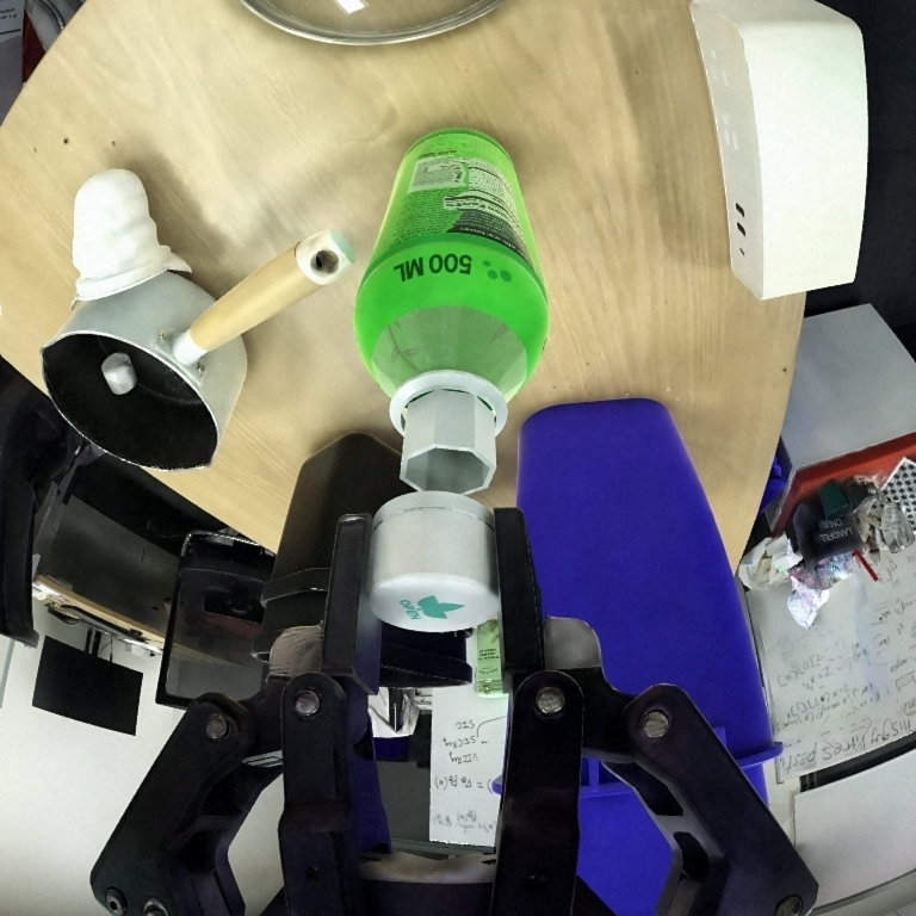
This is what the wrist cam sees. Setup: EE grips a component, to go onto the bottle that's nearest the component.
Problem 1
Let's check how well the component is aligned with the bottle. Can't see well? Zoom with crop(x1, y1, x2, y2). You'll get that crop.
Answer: crop(350, 380, 610, 640)
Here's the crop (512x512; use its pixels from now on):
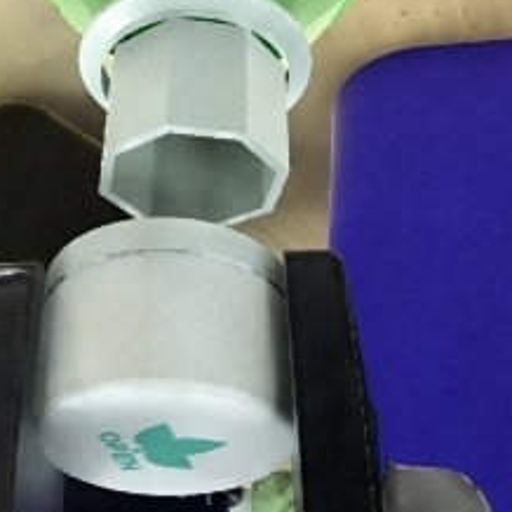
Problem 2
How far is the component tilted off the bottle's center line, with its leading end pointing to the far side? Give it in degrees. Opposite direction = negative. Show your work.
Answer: If it were straight, the component would be seen about 64° from end-on
It's seen about 56° from end-on
Its back end leans 64 - 56 = 8° to the near side, so its leading end points to the far side
Final answer: 8
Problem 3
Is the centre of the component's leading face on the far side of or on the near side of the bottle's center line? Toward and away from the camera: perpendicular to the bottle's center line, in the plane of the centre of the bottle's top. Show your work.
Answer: Leading end at (168, 292), bottle at (191, 182)
Gap along the axis ≈ 13.9 mm
Pushed straight on, it lands at (172, 196)
Its miss has a component of 14.2 px to the far side
Scale that way ≈ 4.23 px/mm
Offset = 14.2 / 4.23 = 3.4 mm
Final answer: Far side
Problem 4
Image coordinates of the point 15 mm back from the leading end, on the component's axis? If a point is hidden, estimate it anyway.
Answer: (165, 402)
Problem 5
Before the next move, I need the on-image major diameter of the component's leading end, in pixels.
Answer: 244
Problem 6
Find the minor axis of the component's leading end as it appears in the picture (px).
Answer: 137
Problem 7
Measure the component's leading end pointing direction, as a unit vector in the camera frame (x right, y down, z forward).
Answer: [-0.01, -0.73, 0.68]
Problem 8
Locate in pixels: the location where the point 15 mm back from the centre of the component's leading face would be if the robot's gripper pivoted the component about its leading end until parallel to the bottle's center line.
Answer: (163, 409)
